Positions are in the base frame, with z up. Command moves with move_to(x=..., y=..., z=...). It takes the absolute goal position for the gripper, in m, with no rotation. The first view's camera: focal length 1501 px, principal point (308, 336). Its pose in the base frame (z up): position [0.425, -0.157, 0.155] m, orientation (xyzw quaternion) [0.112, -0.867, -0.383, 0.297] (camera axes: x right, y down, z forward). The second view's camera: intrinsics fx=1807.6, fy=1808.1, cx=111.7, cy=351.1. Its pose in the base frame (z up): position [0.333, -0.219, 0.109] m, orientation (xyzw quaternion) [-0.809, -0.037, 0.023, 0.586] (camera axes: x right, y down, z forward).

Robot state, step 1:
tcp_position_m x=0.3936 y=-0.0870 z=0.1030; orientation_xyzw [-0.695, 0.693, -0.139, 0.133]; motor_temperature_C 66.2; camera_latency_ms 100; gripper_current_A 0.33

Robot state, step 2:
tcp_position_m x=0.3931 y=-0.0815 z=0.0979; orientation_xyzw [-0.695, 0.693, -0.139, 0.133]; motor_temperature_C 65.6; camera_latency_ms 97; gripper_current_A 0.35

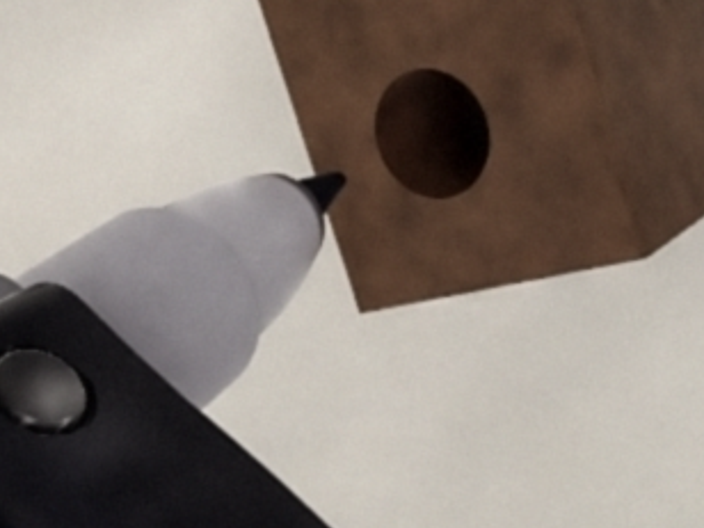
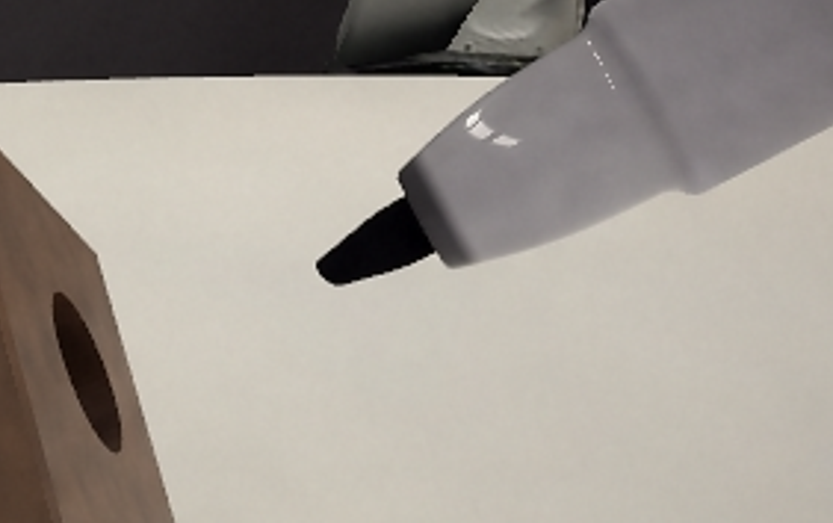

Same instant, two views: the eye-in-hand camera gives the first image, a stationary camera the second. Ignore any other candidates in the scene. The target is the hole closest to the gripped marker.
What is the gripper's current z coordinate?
0.0979
